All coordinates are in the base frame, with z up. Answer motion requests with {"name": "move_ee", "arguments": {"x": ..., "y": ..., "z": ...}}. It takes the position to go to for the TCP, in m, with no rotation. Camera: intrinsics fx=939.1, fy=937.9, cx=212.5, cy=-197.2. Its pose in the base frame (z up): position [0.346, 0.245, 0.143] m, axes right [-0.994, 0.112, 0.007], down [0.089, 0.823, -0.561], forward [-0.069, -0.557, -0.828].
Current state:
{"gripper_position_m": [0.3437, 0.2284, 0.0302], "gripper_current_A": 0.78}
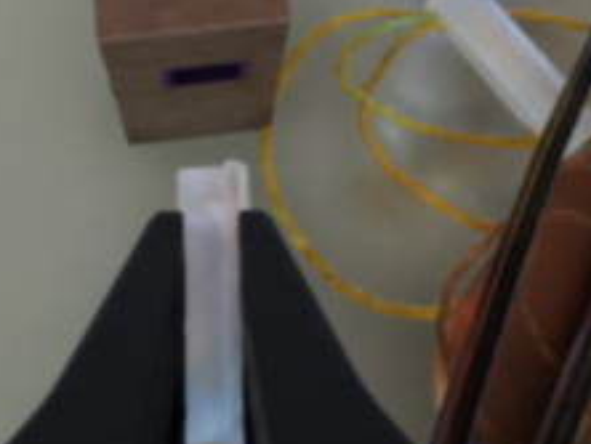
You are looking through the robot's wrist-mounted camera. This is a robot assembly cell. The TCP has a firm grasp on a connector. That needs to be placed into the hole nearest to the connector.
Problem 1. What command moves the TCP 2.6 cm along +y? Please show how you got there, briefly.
Now at [0.3437, 0.2284, 0.0302]
Move by [0.0000, 0.0260, 0.0000]
x: 0.3437 + 0.0000 = 0.3437
y: 0.2284 + 0.0260 = 0.2544
z: 0.0302 + 0.0000 = 0.0302
Answer: {"name": "move_ee", "arguments": {"x": 0.3437, "y": 0.2544, "z": 0.0302}}
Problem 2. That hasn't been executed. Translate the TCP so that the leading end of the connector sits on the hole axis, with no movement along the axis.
{"name": "move_ee", "arguments": {"x": 0.3433, "y": 0.2284, "z": 0.0303}}
